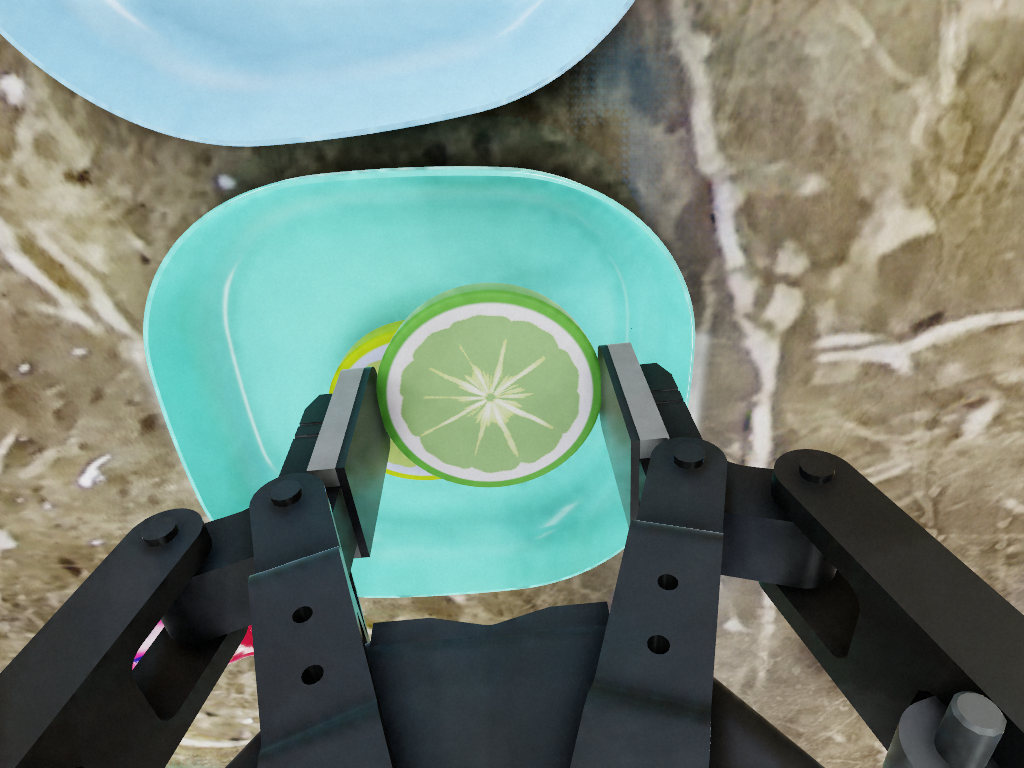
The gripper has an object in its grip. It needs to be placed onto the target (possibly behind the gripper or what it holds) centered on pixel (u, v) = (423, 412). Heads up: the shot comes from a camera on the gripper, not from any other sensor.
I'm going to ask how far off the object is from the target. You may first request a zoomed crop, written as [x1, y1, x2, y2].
[290, 0, 850, 560]
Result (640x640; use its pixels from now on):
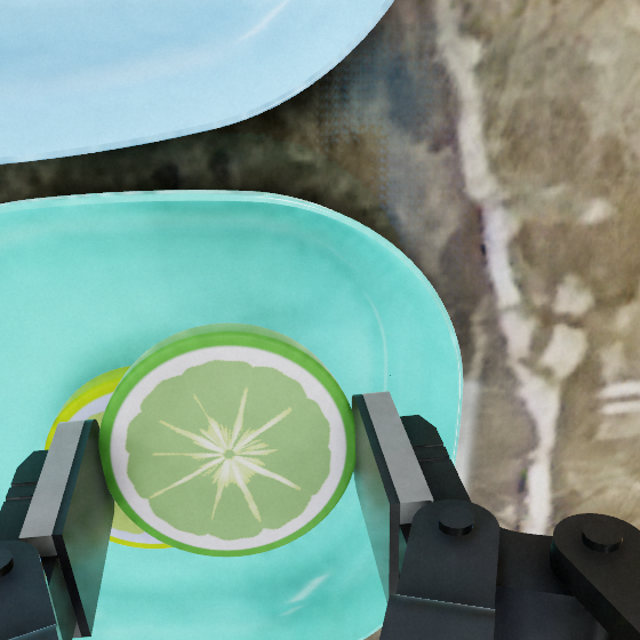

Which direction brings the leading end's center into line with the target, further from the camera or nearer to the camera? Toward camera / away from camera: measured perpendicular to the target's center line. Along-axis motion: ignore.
further

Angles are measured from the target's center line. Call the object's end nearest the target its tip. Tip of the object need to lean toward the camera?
Yes
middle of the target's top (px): (152, 471)
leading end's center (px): (228, 434)
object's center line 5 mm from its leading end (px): (228, 446)
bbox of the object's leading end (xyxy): [107, 320, 347, 531]
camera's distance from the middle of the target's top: 18.7 cm
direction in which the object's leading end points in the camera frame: [-0.05, -0.49, 0.87]
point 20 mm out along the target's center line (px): (148, 525)
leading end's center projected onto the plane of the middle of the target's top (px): (225, 382)
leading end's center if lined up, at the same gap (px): (148, 527)
